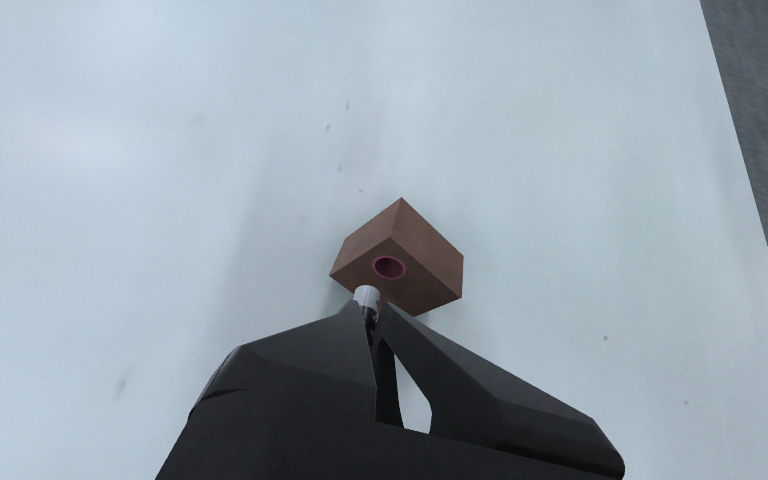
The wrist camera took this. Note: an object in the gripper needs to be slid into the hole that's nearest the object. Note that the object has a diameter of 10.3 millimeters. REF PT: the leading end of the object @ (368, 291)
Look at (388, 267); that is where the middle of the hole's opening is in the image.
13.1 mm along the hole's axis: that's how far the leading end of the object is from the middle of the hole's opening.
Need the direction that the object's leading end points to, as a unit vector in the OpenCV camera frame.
[0.11, -0.69, 0.72]
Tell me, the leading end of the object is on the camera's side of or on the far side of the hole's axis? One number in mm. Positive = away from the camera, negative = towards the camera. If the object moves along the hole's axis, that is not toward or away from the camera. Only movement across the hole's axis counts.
2.4
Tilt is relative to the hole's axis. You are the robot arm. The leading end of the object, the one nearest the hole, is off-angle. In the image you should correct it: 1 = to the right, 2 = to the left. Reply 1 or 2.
1
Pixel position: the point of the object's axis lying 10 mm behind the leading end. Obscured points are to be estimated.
(364, 312)
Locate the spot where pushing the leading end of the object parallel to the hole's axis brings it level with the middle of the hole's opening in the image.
(375, 267)
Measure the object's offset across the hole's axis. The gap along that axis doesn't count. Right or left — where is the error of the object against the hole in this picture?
Left
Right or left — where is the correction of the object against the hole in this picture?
Right
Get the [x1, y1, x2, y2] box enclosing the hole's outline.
[374, 257, 403, 277]
